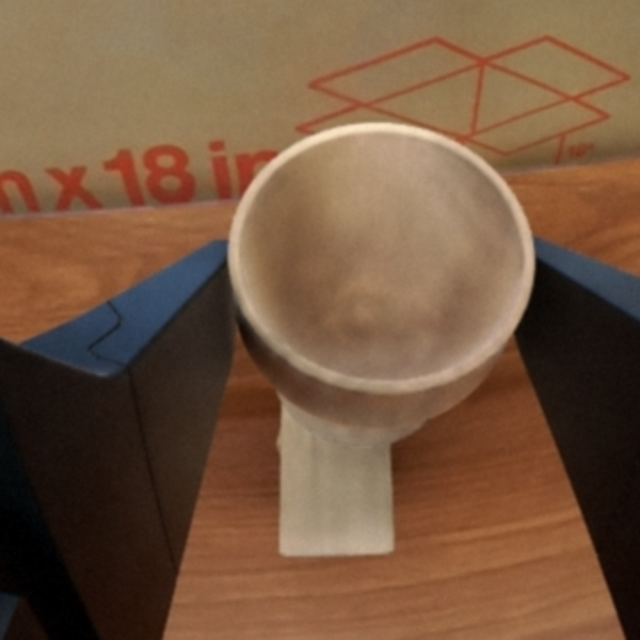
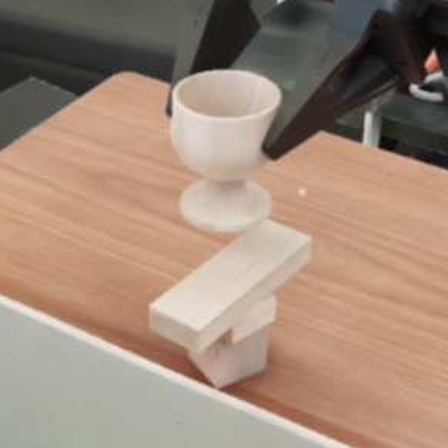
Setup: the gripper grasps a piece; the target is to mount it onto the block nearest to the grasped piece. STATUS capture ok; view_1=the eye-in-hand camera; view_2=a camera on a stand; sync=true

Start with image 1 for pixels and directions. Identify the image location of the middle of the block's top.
(334, 393)
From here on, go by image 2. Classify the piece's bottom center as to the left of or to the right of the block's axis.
Left
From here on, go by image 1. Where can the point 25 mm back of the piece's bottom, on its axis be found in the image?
(369, 321)
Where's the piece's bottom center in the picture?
(361, 360)
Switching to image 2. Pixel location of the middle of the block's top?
(233, 269)
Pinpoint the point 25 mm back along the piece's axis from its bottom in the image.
(226, 160)
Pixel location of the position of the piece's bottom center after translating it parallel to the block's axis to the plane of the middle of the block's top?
(225, 263)
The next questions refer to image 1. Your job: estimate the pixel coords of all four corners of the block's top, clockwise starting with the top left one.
(283, 252), (380, 250), (395, 552), (277, 555)
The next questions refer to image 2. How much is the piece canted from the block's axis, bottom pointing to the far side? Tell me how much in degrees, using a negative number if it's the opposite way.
-1
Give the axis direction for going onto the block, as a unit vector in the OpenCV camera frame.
[-0.01, 0.77, 0.64]
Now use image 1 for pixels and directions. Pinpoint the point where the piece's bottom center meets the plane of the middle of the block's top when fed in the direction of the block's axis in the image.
(356, 397)
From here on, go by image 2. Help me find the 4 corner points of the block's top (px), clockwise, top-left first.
(147, 304), (264, 216), (313, 237), (198, 330)
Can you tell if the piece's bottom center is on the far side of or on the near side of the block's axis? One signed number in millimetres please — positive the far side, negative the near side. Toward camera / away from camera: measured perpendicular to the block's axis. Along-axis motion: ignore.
4.7
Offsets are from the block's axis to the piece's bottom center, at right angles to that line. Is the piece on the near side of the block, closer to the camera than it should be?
No
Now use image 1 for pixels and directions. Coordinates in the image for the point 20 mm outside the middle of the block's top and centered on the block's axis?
(335, 371)
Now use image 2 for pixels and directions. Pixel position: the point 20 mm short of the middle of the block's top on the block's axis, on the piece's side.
(233, 234)
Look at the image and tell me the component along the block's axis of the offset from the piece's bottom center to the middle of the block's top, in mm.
31.7
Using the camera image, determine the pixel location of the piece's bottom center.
(225, 207)
